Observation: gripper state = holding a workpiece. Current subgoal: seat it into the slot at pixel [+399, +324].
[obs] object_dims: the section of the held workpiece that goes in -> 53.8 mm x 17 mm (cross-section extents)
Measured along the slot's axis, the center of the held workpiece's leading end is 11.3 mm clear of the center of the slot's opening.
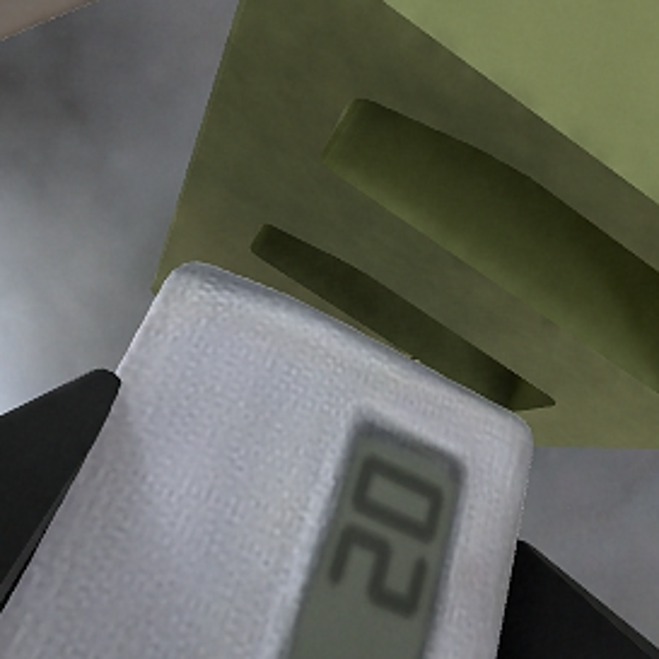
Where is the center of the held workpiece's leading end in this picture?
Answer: (356, 351)

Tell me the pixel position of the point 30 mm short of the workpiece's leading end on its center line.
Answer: (275, 585)

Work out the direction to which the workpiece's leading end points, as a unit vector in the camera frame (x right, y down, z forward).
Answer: [0.34, -0.83, 0.45]

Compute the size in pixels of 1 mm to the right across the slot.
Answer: 6.3

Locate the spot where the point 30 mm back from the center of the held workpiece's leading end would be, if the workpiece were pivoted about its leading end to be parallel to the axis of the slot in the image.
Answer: (245, 569)

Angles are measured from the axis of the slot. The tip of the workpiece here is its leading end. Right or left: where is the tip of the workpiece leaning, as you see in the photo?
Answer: left

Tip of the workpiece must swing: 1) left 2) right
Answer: 2

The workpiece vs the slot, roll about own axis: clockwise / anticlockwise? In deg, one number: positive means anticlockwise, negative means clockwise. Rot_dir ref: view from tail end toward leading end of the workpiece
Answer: -1.2

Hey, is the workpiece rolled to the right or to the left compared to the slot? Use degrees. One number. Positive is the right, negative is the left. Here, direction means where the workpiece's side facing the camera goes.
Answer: 1.2

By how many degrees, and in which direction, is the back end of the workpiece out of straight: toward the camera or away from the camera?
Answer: 3.6°, toward the camera

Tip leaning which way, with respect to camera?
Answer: Away from the camera.

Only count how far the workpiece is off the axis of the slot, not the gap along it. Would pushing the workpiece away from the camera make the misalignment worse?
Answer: No

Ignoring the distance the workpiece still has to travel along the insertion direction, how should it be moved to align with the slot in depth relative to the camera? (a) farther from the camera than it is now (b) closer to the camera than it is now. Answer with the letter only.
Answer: a
